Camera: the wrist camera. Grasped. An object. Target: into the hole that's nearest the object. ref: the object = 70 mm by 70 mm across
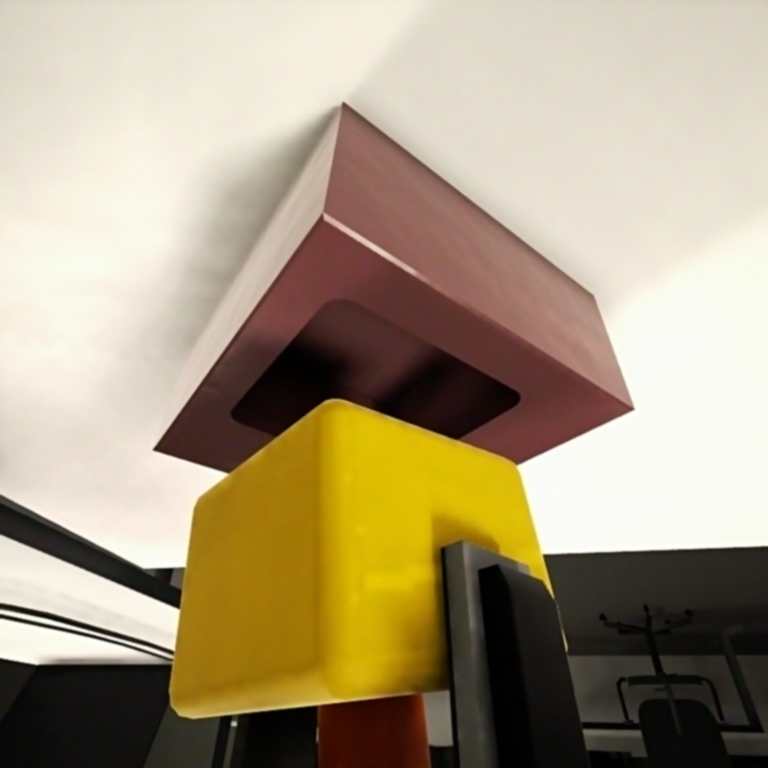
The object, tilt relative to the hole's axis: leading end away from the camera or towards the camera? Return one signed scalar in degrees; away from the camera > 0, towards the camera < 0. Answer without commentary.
-4
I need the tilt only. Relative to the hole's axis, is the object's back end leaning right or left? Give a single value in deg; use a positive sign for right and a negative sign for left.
7
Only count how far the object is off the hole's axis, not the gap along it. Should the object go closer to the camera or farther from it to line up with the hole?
Farther
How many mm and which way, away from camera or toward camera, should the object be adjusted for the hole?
3.2 mm away from the camera.
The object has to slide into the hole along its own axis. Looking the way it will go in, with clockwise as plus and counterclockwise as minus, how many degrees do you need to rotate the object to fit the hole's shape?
-5°
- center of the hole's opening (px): (370,408)
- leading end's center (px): (356,474)
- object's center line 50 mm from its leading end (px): (368,673)
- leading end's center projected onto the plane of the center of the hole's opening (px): (360,402)
